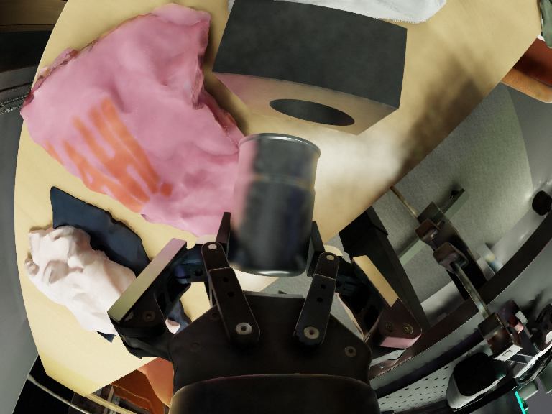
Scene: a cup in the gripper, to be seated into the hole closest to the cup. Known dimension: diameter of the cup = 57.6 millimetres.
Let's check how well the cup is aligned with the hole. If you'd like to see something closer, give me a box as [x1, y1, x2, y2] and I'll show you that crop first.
[150, 40, 470, 360]
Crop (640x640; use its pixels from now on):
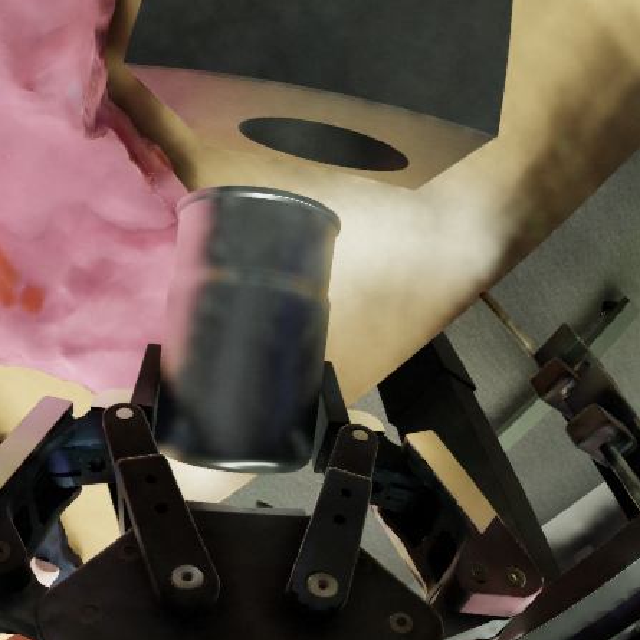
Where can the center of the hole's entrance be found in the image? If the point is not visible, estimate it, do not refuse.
(323, 146)
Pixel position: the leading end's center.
(258, 219)
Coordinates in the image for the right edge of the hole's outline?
(406, 167)
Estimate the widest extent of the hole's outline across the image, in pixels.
175
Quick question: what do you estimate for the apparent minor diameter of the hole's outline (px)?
39
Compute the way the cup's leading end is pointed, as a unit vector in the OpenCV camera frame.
[0.11, -0.99, 0.11]
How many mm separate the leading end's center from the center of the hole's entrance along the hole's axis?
31 mm
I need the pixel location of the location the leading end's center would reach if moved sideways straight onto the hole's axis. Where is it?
(305, 229)
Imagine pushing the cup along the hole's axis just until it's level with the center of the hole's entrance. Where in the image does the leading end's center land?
(277, 135)
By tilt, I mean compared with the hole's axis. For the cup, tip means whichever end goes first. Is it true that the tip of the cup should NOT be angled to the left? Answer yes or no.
yes
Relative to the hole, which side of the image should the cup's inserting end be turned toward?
Right
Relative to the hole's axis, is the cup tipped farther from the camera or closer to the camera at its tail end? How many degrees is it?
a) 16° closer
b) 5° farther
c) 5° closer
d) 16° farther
a
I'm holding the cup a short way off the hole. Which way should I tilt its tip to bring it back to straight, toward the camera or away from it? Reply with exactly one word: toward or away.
toward
